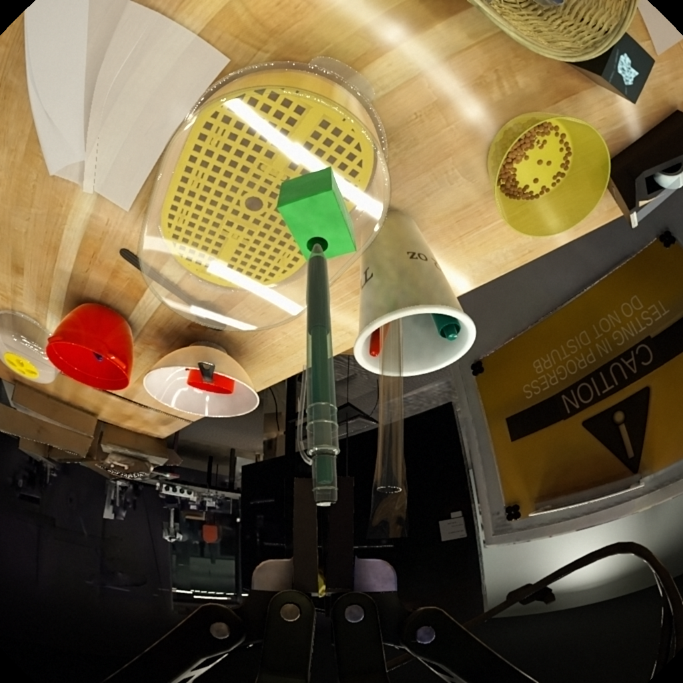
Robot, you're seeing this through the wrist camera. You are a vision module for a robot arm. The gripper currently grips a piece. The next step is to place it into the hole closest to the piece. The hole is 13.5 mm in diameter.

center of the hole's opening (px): (317, 245)
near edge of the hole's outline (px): (317, 236)
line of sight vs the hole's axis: 39 deg
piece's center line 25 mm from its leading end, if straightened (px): (317, 274)
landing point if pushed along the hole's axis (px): (317, 234)
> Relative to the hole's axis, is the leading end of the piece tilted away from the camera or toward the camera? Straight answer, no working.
away
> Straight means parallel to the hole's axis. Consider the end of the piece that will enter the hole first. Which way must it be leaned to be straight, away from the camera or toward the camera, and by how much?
Toward the camera, 7°
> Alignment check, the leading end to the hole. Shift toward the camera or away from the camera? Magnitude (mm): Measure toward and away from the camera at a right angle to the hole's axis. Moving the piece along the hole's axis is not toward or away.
away, 8.3 mm
